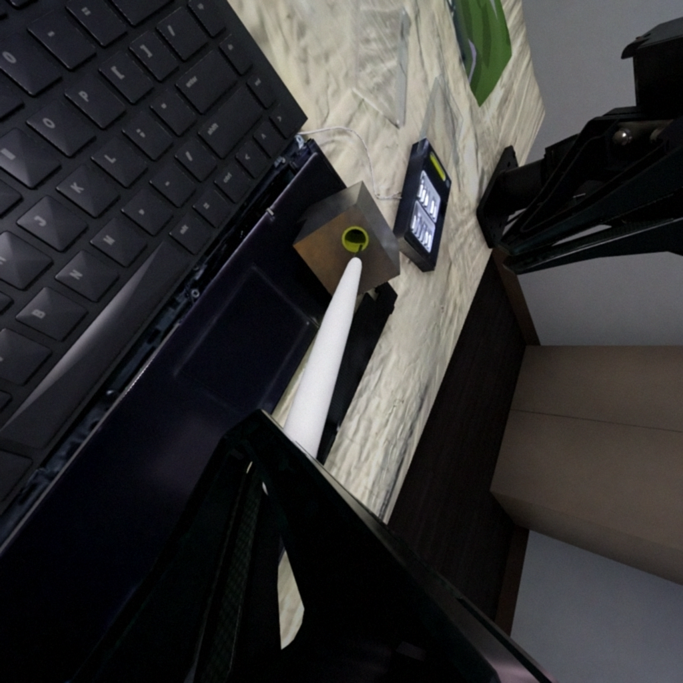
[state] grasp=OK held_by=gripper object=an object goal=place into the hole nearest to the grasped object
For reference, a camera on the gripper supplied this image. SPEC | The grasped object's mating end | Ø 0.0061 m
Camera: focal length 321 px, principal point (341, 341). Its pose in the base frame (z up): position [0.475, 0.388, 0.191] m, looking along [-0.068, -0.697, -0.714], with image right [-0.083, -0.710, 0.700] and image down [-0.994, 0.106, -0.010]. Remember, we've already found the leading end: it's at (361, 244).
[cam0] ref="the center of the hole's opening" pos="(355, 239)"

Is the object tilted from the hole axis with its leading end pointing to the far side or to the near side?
Near side
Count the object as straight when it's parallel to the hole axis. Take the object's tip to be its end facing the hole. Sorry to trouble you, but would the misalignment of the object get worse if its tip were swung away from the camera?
No
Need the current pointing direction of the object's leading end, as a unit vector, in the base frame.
[0.60, -0.71, -0.38]
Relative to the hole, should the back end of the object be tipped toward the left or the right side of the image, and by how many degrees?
Toward the right side, 3 degrees
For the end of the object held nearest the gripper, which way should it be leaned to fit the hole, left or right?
right
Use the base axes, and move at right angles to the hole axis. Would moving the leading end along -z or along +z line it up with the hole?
-z
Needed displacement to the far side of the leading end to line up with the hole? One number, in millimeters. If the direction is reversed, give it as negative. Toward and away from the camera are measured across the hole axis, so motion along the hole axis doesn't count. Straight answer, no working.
-0.7
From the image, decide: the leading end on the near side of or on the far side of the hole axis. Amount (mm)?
0.7 mm to the far side
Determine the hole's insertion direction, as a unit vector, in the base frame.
[0.58, -0.68, -0.45]
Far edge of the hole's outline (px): (353, 249)
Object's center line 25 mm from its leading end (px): (353, 268)
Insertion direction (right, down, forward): [0.12, -0.64, 0.76]
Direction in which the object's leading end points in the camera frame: [0.19, -0.66, 0.72]
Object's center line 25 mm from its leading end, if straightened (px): (357, 267)
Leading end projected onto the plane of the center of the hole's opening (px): (362, 242)
